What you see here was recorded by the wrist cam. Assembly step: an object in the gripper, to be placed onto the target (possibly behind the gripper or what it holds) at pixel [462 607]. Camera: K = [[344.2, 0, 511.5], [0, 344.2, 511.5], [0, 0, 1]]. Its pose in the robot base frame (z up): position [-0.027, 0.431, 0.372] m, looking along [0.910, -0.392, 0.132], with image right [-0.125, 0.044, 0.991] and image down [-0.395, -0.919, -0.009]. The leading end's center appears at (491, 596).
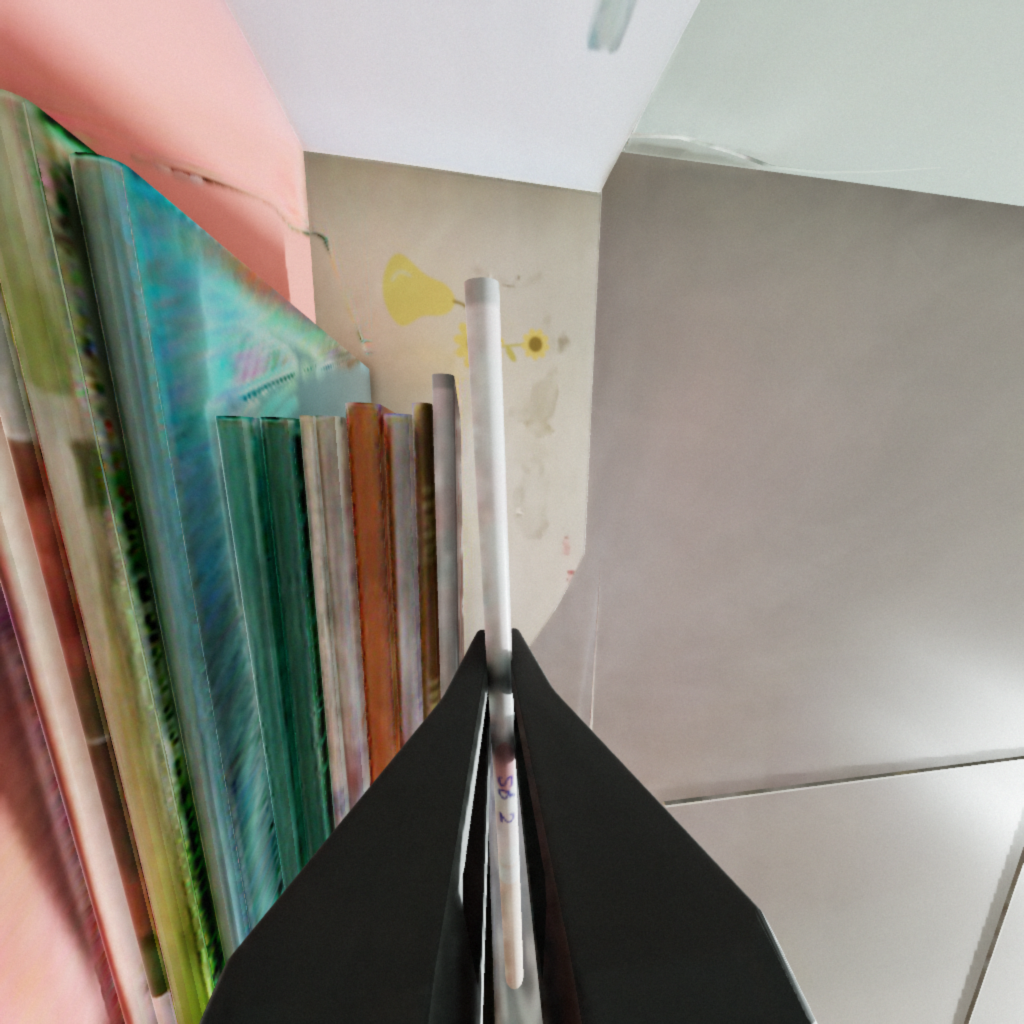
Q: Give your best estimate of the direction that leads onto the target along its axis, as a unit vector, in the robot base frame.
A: [0.00, 0.00, -1.00]
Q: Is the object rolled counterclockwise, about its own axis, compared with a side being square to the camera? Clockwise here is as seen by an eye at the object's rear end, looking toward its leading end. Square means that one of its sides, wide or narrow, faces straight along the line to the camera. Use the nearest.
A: yes
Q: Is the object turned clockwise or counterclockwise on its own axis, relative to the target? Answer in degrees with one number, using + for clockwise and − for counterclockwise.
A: -6
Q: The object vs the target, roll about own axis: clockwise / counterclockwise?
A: counterclockwise
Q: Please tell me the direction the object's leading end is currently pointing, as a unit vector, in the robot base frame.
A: [0.06, -0.07, -1.00]
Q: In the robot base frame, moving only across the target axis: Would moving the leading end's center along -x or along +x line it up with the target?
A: +x
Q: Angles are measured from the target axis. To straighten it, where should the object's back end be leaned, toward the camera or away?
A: It should be leaned away from the camera.
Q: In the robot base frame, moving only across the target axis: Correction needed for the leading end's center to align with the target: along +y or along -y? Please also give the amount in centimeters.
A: -y, 2.3 cm
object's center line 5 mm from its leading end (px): (501, 595)
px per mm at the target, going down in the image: 1.9
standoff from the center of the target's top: 1.4 cm
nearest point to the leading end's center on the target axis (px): (487, 606)
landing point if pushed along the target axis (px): (461, 597)
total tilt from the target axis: 5°
